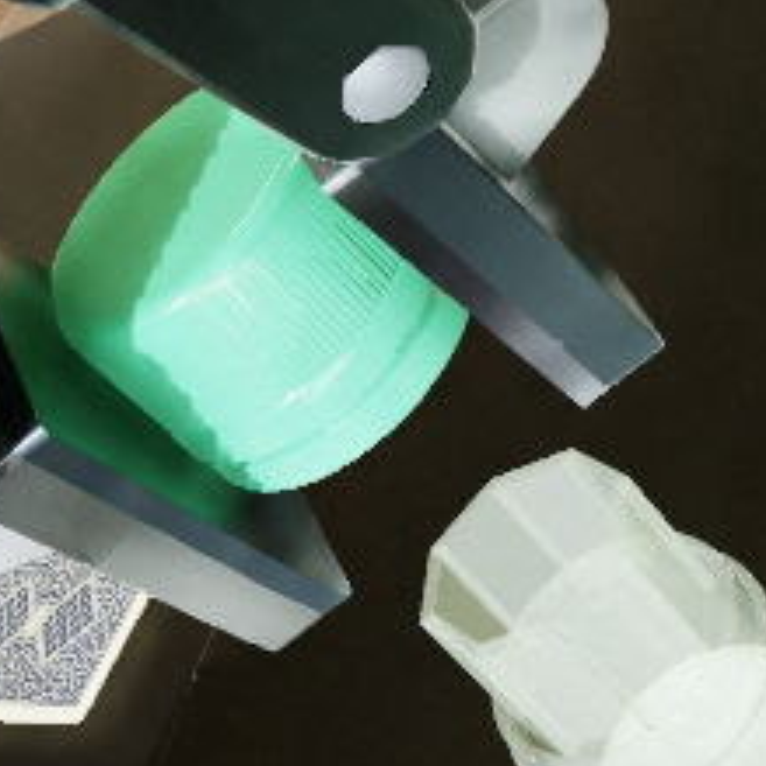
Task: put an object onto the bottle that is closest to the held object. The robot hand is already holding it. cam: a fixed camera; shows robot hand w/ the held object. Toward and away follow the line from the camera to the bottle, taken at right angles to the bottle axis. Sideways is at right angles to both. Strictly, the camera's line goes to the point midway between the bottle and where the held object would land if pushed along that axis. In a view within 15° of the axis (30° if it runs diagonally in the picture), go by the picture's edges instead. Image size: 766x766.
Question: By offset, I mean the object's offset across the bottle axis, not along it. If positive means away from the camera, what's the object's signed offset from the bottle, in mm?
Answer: -1.7 mm
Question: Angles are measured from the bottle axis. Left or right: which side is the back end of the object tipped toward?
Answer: Left
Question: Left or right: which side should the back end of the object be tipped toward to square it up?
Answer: Right
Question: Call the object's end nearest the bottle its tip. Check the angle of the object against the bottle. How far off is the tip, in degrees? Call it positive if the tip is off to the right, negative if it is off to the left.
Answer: +3°
